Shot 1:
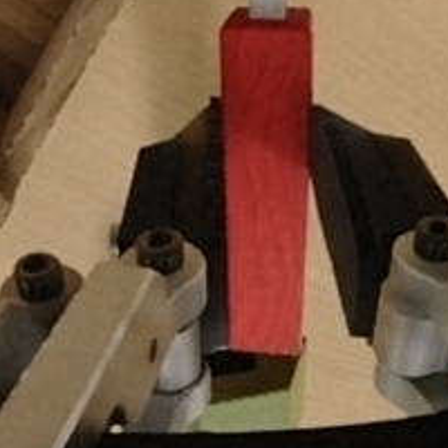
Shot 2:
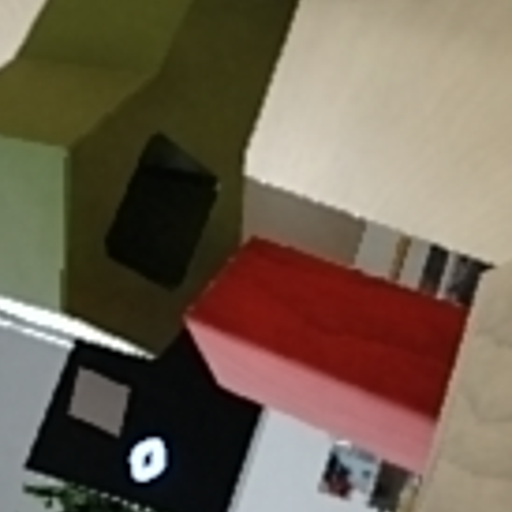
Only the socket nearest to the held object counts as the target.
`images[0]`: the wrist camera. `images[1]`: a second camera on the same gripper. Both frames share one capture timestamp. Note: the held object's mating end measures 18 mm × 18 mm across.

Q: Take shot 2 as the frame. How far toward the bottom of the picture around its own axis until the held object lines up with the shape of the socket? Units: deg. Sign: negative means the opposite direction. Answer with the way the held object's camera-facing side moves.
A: +22
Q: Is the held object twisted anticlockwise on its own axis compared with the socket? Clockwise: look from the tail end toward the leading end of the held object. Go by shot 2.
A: No
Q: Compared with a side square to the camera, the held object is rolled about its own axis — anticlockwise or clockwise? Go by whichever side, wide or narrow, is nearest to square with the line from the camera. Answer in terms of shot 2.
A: Clockwise
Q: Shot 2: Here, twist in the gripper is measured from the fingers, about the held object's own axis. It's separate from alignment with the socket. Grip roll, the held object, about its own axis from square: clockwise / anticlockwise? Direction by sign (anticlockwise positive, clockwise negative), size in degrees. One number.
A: -10
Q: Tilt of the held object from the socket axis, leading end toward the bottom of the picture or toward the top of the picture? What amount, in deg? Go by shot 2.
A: Up, 5°
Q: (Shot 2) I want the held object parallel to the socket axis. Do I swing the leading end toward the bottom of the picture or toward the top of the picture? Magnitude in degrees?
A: Down, 5°
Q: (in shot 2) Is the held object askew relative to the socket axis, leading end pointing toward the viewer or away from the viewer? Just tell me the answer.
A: Away
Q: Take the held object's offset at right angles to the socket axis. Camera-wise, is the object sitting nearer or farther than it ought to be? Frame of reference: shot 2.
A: farther
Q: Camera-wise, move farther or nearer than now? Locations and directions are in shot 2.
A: Nearer
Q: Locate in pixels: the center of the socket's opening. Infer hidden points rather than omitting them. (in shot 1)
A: (226, 351)
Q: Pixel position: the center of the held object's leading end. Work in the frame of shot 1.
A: (267, 332)
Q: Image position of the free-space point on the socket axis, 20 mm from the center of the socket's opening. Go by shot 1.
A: (224, 292)
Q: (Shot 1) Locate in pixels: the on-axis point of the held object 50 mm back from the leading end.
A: (269, 159)
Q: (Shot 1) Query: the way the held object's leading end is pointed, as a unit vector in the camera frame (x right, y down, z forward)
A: [0.04, 0.95, 0.32]
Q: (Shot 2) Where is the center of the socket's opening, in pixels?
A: (165, 213)
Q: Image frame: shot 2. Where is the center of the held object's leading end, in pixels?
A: (233, 308)
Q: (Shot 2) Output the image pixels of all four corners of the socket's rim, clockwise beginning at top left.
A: (153, 126), (222, 180), (177, 295), (100, 252)
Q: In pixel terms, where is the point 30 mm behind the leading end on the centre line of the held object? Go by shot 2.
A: (397, 373)
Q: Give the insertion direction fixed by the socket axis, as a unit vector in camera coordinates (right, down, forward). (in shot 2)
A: [-0.87, -0.15, 0.47]
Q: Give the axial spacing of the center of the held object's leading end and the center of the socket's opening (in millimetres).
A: 11.9 mm
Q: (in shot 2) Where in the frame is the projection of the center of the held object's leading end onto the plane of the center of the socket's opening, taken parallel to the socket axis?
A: (172, 292)
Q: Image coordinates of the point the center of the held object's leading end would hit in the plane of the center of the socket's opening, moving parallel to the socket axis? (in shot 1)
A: (267, 367)
